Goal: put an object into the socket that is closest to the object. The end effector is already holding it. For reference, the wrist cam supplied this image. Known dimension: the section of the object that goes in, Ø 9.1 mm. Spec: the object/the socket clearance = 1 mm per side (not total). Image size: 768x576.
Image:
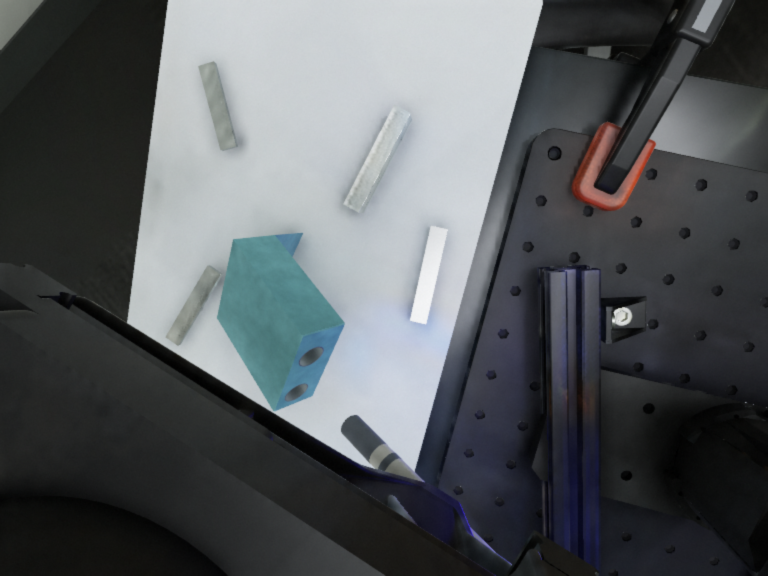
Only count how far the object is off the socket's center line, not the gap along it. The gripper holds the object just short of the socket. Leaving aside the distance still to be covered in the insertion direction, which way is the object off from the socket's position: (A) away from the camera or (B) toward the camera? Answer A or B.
A
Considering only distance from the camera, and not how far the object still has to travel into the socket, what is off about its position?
It is too far from the camera
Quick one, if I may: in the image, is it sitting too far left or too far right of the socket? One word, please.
left
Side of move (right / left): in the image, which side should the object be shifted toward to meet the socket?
Right
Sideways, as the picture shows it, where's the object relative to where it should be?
Too far left
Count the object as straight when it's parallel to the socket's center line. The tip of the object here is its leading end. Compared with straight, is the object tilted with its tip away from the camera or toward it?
It's tilted with its tip away from the camera.
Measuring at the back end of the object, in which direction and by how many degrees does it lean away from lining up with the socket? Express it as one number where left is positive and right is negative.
-8°
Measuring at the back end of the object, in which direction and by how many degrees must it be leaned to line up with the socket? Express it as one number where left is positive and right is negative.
+8°
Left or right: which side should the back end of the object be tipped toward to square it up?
Left
